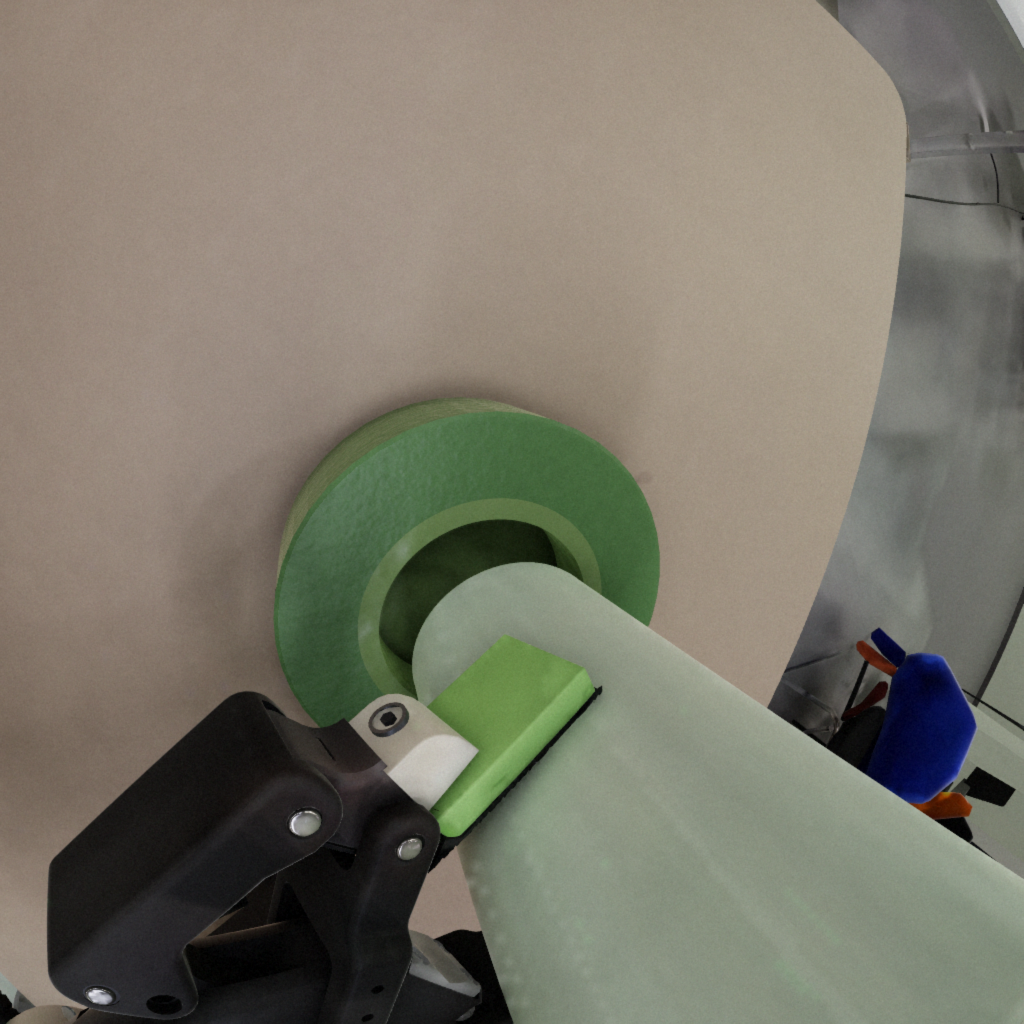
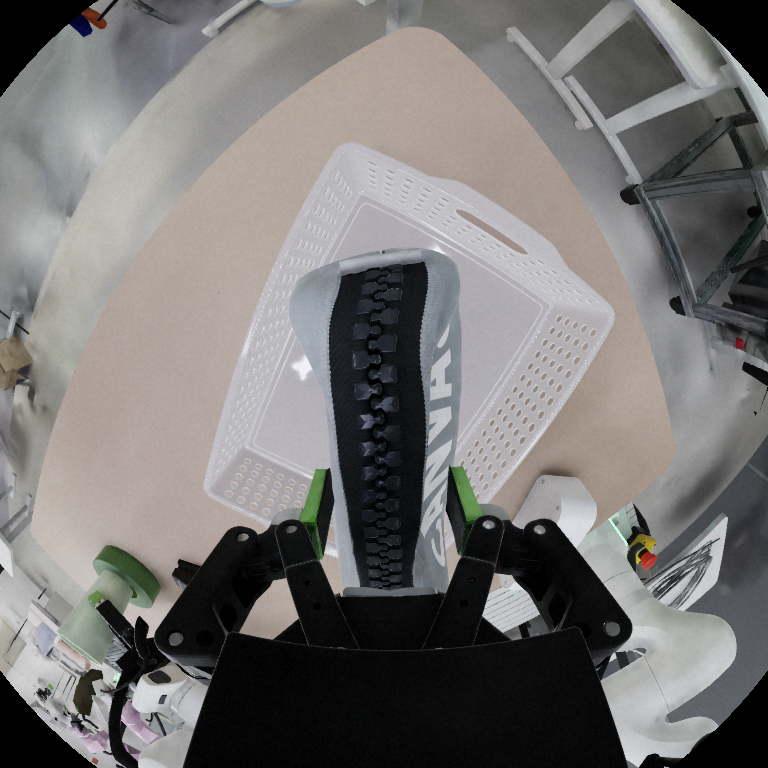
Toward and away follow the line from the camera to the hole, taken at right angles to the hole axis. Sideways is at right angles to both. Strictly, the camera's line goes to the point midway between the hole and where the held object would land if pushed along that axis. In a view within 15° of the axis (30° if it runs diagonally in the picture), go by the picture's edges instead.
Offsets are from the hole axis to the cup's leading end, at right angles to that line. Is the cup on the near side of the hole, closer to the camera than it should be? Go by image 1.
No
